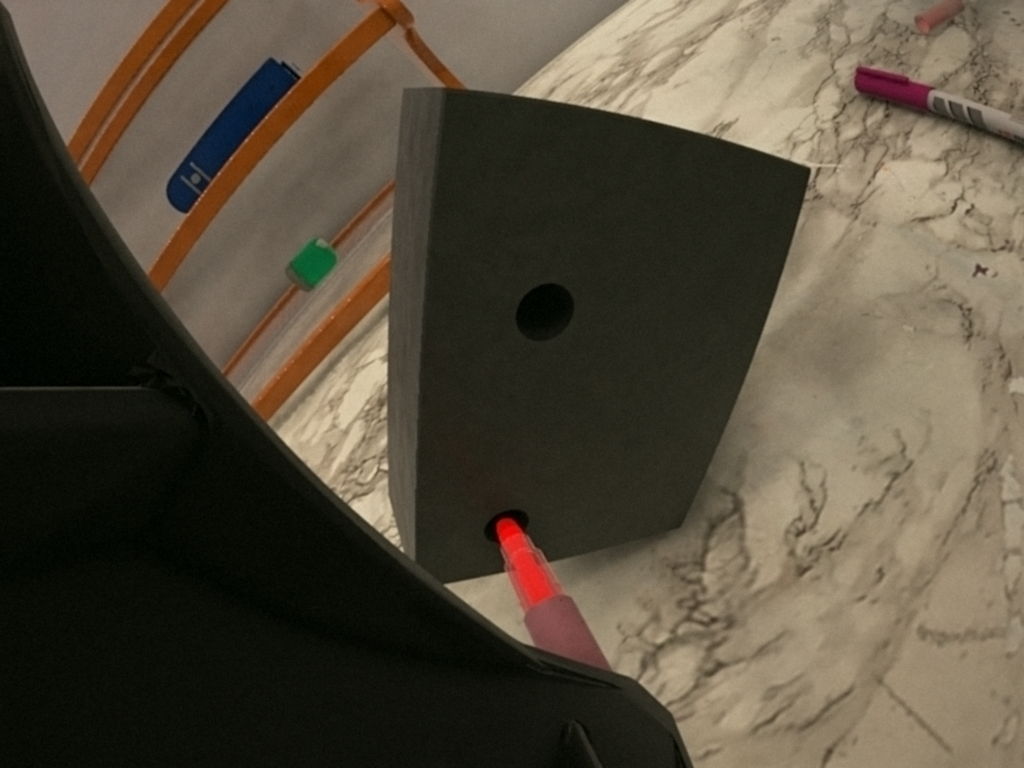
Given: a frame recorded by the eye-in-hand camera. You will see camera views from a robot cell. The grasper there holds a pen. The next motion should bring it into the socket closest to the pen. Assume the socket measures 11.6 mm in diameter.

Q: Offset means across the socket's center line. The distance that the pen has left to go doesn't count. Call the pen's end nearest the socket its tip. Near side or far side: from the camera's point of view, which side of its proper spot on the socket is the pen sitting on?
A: Near side
